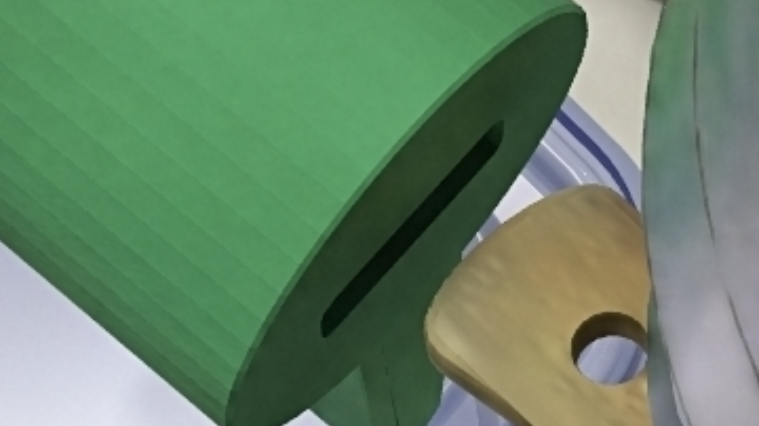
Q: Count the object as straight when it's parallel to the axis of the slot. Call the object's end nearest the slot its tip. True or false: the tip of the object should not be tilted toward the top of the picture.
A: True

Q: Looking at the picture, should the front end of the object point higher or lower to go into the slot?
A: lower

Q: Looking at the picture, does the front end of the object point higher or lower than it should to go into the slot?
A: higher

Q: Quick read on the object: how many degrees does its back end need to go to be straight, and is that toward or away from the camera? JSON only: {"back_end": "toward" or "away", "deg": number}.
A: {"back_end": "away", "deg": 8.5}

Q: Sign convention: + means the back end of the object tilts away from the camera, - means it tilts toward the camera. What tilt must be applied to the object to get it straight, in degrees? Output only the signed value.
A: +8.5

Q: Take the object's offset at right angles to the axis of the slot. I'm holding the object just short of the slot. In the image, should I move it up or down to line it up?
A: down

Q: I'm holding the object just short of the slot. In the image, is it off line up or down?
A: up

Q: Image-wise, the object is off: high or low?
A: High

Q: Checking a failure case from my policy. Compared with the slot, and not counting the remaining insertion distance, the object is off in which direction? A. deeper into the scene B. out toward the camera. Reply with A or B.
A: B

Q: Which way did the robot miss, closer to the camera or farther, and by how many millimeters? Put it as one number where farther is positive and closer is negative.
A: -4.9 mm

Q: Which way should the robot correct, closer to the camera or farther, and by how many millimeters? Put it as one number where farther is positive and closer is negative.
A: +4.9 mm
